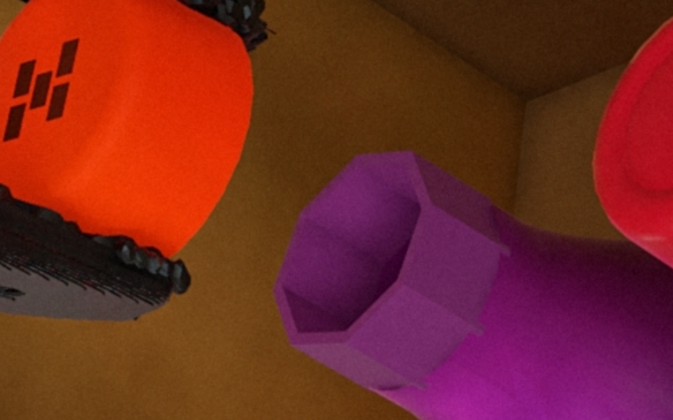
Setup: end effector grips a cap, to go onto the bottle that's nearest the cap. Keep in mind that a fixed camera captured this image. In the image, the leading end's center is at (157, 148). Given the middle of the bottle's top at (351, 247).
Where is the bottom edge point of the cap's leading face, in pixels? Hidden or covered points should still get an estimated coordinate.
(91, 274)
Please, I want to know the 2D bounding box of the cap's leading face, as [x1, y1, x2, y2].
[65, 17, 252, 280]
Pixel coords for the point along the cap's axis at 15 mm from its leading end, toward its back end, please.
(48, 94)
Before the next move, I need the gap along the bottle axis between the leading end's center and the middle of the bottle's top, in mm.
29.4 mm
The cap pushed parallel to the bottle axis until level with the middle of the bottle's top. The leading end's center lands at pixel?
(357, 266)
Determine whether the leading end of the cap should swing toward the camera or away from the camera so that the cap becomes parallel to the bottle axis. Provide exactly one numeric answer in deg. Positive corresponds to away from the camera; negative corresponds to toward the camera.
-2
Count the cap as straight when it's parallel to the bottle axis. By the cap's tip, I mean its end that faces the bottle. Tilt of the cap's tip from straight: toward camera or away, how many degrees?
Away, 2°
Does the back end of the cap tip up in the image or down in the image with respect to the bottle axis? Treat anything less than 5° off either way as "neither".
neither
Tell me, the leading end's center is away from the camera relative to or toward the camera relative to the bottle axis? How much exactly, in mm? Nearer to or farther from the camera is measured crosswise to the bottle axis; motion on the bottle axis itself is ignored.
Toward, 2.9 mm
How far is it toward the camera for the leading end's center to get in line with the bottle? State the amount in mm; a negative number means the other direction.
-2.9
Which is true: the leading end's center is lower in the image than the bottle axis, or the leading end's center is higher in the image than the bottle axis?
Lower
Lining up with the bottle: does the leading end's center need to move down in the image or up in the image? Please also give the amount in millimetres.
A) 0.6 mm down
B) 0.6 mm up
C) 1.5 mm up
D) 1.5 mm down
C
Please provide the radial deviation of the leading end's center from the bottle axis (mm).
3.3 mm
